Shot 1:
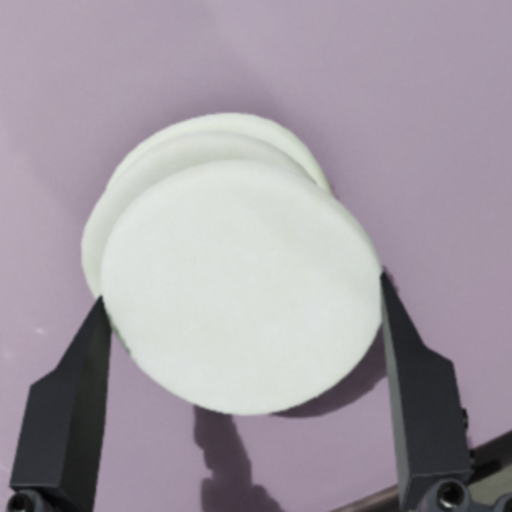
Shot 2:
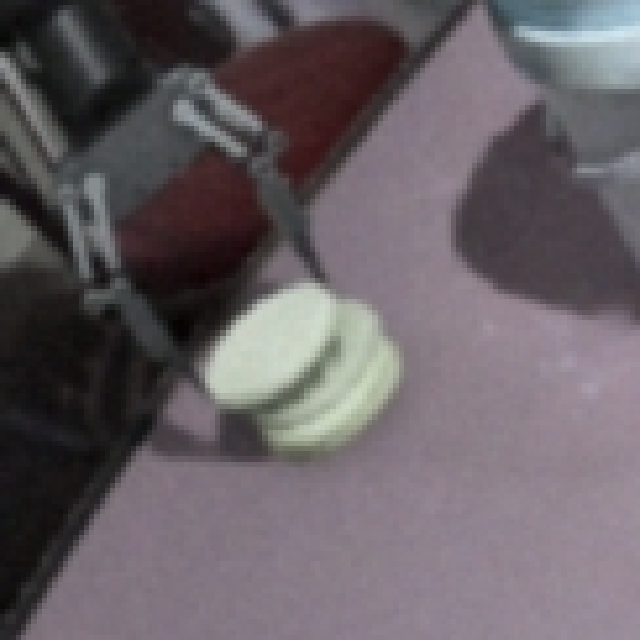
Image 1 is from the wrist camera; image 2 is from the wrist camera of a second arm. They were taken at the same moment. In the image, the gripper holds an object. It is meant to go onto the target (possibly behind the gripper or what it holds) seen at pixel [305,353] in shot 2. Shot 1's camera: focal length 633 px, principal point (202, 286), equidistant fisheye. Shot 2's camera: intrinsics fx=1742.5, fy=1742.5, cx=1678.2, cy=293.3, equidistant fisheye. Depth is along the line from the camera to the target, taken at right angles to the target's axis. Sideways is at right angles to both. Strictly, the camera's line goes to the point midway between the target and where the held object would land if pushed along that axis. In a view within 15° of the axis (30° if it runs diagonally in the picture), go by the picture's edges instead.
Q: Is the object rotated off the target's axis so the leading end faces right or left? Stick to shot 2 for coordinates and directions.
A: Right
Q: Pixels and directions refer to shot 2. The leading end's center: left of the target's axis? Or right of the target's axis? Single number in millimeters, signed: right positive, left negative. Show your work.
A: Leading end at (276, 352), target at (305, 353)
Gap along the axis ≈ 8.6 mm
Pushed straight on, it lands at (285, 367)
Its miss has a component of 24.5 px left
Scale that way ≈ 2.12 px/mm
Offset = 24.5 / 2.12 = 11.6 mm
Final answer: -11.6
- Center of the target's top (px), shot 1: (204, 269)
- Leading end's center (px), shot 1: (242, 290)
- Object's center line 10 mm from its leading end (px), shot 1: (240, 309)
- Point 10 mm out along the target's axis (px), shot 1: (198, 285)
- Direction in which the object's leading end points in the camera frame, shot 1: [0.11, -0.49, 0.86]
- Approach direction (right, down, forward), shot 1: [0.16, -0.45, 0.88]
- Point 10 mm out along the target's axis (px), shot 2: (295, 336)
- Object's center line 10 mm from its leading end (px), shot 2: (264, 336)
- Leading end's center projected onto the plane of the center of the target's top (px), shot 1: (245, 275)
